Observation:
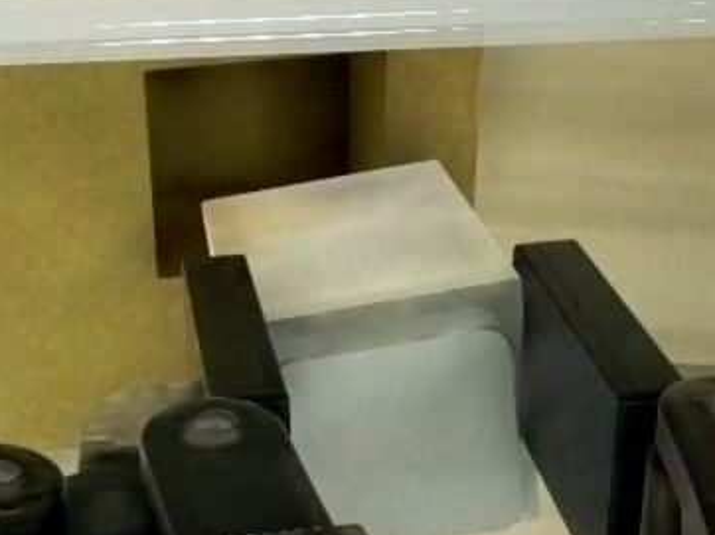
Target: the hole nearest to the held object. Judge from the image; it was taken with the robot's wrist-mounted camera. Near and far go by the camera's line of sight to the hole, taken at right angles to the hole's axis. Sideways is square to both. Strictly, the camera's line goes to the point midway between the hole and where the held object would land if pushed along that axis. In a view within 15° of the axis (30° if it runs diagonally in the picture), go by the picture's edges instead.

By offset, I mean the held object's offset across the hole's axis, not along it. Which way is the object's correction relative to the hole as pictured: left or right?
Left

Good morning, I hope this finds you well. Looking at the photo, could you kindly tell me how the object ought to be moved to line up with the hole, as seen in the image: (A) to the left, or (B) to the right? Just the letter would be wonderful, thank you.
A

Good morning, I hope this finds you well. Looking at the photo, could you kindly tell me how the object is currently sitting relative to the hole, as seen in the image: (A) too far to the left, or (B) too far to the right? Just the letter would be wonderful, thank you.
B

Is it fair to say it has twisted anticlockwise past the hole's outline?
Yes

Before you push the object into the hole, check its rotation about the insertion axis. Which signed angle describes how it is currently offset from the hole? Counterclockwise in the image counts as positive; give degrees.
+6°

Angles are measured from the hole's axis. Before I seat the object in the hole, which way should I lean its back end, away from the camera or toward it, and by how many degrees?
Away from the camera, by 6 degrees.

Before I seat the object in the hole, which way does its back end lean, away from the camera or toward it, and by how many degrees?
Toward the camera, by 6 degrees.

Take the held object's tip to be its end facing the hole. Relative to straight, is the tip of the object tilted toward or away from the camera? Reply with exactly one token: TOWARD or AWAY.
AWAY

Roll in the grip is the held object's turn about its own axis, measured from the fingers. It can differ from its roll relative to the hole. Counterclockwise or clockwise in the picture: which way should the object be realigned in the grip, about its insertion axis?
clockwise

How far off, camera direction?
14.4 mm too far from the camera.
